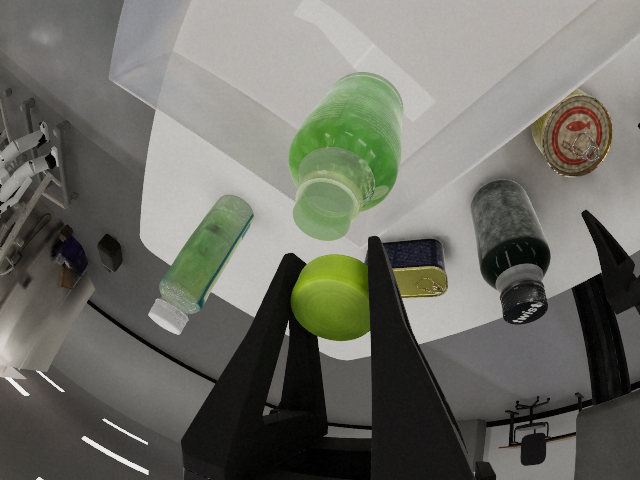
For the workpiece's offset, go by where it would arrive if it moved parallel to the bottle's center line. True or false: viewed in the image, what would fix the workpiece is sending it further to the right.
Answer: False
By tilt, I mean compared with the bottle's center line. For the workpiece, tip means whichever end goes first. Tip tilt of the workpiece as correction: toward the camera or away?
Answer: As correction, the tip should be tilted 18° toward the camera.
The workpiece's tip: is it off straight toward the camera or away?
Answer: Away, by 18°.
